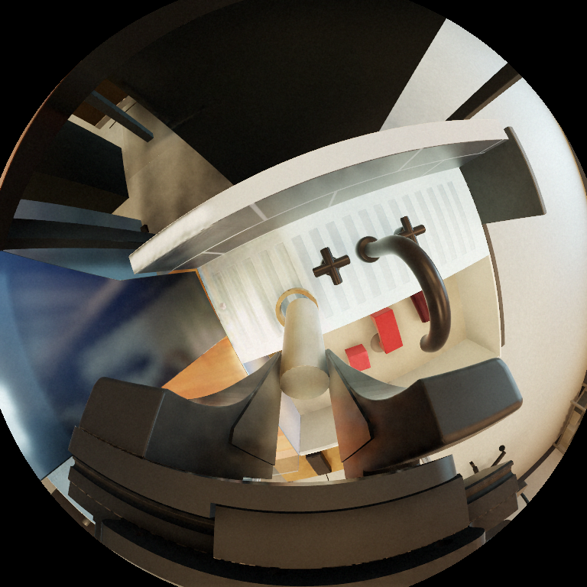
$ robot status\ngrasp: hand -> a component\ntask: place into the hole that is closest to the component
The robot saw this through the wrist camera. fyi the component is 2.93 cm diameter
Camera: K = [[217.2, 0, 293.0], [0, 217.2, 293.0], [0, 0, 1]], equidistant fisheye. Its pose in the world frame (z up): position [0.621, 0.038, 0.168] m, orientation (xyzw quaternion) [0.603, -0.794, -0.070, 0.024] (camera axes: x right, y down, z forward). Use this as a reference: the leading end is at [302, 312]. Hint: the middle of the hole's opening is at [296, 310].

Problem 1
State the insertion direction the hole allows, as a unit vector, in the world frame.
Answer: [0.00, 0.00, -1.00]
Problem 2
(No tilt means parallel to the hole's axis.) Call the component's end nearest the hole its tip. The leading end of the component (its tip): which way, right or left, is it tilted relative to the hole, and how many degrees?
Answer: Left, 2°
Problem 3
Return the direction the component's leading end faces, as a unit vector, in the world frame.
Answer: [0.26, -0.04, -0.97]
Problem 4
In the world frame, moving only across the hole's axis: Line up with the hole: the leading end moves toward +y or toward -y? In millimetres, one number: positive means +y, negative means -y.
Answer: 4.6
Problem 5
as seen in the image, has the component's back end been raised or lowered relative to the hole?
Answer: it's been lowered.
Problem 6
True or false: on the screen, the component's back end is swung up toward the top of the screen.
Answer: False
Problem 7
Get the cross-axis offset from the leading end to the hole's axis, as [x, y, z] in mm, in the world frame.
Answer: [1.7, 4.6, 0.0]
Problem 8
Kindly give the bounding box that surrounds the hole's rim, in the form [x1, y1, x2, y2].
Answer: [279, 293, 314, 327]
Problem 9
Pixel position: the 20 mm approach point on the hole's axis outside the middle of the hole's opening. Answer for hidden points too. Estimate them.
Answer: [296, 316]
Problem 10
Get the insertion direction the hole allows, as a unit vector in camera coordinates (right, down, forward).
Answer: [0.05, -0.14, 0.99]
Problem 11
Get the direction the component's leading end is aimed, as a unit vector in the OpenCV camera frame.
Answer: [0.02, -0.39, 0.92]
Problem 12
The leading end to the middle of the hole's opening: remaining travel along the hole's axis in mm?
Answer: Can't tell exactly from nearly end-on: roughly 0 to 15 mm. A look from the side would settle it.
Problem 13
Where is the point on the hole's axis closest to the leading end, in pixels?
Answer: [296, 311]
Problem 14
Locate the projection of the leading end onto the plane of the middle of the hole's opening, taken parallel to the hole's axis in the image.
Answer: [302, 311]
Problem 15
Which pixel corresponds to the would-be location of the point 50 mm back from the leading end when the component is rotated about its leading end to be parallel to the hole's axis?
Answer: [301, 328]
